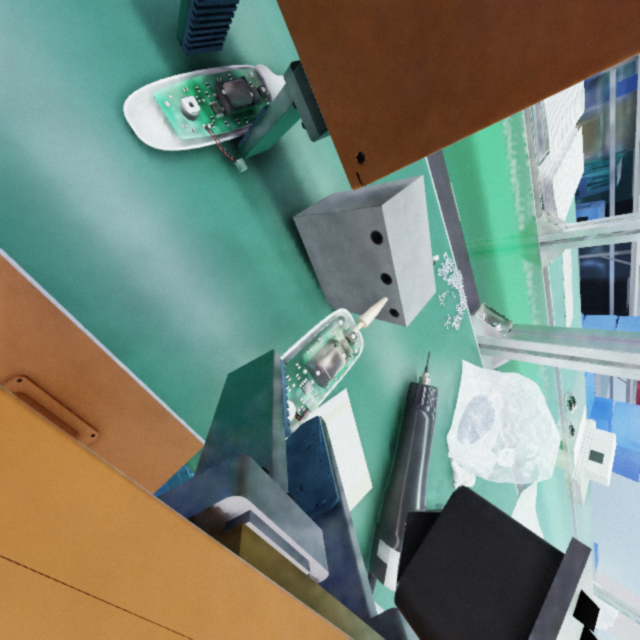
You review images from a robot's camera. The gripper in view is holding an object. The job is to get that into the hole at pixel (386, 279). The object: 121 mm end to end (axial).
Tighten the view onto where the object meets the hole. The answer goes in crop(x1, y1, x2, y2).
crop(340, 240, 440, 340)
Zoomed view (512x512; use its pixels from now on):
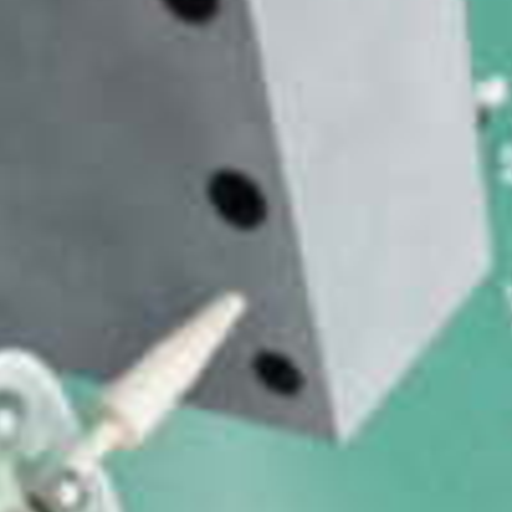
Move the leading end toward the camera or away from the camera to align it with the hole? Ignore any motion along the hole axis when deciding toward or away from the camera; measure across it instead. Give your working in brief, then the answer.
Leading end at (234, 301), hole at (236, 199)
Gap along the axis ≈ 7.3 mm
Pushed straight in, it lands at (266, 267)
Its miss has a component of 28.6 px away from the camera
Scale that way ≈ 5.75 px/mm
Offset = 28.6 / 5.75 = 5.0 mm
Answer: Toward
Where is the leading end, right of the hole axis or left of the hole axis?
Right
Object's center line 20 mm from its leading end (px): (137, 401)
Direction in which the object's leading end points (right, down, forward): [0.66, -0.61, 0.44]
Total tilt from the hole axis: 1 degree
